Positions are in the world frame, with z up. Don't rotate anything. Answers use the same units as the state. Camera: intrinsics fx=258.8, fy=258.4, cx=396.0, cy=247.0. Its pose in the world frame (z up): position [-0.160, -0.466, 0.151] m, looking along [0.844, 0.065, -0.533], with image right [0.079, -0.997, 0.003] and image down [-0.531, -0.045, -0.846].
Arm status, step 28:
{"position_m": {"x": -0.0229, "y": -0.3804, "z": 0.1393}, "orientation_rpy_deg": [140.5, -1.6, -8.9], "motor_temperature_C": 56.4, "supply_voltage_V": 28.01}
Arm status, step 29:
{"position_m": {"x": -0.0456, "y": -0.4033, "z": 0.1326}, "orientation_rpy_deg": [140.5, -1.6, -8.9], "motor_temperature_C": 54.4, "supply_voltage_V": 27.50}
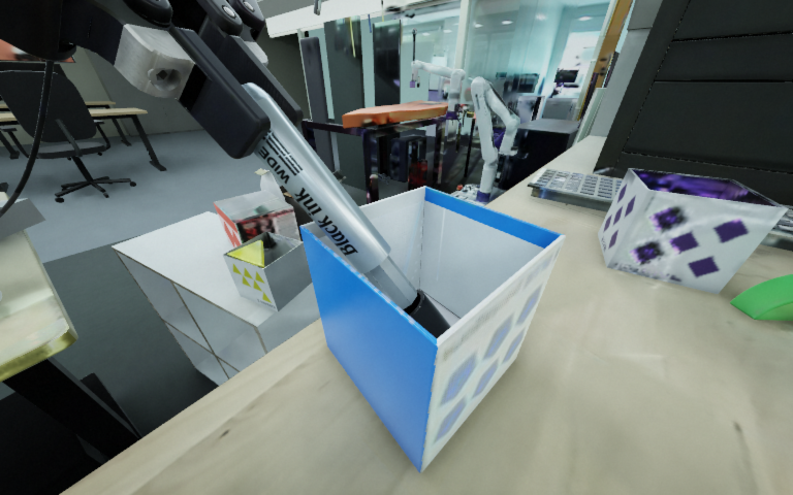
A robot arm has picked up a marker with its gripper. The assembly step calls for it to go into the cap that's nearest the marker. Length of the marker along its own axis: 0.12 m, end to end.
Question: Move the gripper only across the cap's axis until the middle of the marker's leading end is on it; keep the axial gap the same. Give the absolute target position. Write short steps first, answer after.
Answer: Now at {"x": -0.0456, "y": -0.4033, "z": 0.1326}
Move by {"x": -0.0015, "y": 0.0002, "z": -0.0001}
x: -0.0456 - 0.0015 = -0.0471
y: -0.4033 + 0.0002 = -0.4031
z: 0.1326 - 0.0001 = 0.1325
Answer: {"x": -0.0471, "y": -0.4031, "z": 0.1325}
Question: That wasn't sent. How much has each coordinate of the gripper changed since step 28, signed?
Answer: {"x": -0.0227, "y": -0.0229, "z": -0.0067}
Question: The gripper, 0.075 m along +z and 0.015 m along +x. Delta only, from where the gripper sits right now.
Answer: {"x": 0.0150, "y": 0.0000, "z": 0.0750}
